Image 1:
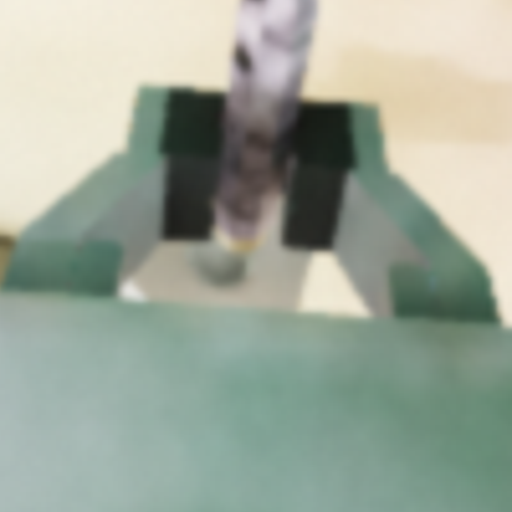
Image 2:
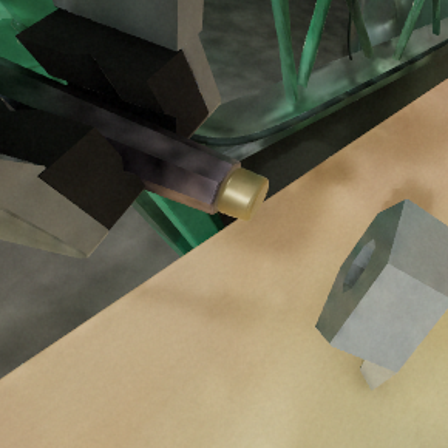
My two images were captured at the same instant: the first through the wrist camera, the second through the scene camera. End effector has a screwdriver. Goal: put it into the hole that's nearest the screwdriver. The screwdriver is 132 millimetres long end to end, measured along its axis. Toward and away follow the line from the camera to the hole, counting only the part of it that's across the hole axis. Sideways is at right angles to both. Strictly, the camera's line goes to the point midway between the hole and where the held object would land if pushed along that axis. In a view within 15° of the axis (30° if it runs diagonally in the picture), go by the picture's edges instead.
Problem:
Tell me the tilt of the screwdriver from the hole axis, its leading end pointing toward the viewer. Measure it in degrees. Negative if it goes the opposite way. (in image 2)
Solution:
2
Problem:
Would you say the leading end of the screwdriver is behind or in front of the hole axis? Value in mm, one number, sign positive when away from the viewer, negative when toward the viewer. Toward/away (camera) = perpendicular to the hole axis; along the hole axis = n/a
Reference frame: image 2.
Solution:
-6.3
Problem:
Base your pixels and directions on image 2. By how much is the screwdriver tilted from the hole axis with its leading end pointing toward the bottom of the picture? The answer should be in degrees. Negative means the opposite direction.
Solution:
-8
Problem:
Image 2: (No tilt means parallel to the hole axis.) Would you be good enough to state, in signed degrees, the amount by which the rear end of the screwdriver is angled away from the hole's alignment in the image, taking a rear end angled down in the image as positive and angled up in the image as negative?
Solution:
+8°
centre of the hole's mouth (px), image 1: (221, 249)
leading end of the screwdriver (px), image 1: (240, 228)
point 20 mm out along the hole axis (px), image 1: (239, 208)
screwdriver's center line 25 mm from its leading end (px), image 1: (253, 150)
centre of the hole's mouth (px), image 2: (358, 265)
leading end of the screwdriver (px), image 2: (259, 201)
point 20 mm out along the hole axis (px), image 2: (284, 225)
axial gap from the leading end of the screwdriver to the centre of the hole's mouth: 26.4 mm
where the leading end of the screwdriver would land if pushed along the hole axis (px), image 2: (368, 260)
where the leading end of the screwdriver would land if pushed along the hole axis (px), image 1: (216, 282)
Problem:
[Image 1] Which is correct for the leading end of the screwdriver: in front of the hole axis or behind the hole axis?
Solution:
in front
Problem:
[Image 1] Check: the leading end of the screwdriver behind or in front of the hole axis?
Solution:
in front
